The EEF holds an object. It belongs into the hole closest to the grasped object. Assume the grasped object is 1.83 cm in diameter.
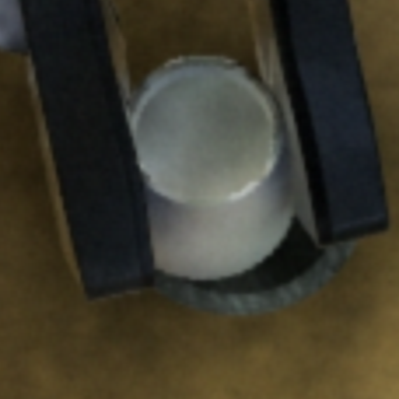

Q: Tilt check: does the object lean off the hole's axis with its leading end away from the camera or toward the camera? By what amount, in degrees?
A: away, 13 degrees
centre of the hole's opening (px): [237, 208]
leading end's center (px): [202, 192]
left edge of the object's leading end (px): [107, 192]
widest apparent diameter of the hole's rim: 202 px
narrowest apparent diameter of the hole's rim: 169 px
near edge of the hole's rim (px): [237, 294]
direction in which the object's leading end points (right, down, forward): [-0.12, 0.33, 0.94]
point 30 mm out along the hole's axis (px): [238, 36]
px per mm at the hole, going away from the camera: 8.7
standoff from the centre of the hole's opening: 3.2 mm
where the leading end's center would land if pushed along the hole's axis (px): [203, 210]
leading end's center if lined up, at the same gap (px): [237, 190]
